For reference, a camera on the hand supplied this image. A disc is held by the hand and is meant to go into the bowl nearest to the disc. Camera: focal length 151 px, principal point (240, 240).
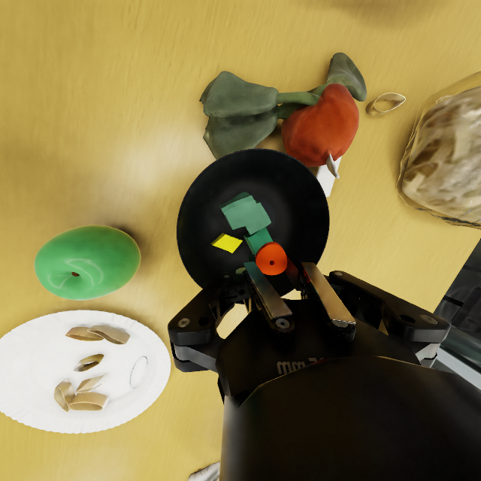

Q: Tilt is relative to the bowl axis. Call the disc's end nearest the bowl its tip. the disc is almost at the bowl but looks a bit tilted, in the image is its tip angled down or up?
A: its tip is angled up.

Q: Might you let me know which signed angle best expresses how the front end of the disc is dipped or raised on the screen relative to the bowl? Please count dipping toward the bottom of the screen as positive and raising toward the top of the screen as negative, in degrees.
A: -6.9°

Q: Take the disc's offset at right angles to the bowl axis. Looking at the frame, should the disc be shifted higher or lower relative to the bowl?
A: Higher

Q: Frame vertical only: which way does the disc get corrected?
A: Toward the top

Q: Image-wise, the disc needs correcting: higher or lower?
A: Higher

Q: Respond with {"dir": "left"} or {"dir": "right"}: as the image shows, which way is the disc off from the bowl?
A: {"dir": "right"}

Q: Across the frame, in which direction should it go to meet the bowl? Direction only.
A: left

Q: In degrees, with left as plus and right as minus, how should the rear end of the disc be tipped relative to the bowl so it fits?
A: -10.5°
